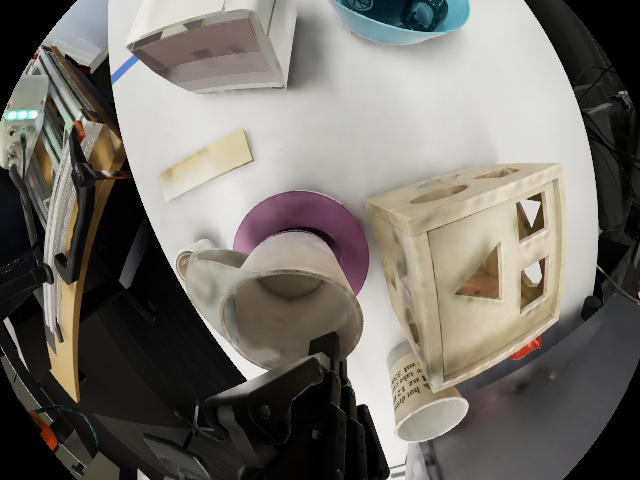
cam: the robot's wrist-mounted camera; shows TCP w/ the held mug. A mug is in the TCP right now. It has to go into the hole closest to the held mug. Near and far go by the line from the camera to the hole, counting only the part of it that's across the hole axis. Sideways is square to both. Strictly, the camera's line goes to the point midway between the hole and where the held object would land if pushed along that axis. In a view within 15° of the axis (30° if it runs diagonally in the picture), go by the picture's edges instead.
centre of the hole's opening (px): x=298, y=262
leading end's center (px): x=291, y=266
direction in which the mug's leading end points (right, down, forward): [-0.12, -0.24, 0.96]

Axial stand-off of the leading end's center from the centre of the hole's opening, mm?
Can't tell exactly from this far: about 0 to 21 mm. A closer look would settle it.
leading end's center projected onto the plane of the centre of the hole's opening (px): x=292, y=262
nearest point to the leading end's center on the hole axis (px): x=297, y=266

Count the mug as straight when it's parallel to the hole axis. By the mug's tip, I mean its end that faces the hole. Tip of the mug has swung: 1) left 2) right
1

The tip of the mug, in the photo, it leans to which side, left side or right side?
left

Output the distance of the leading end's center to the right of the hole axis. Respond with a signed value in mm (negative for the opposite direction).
-6
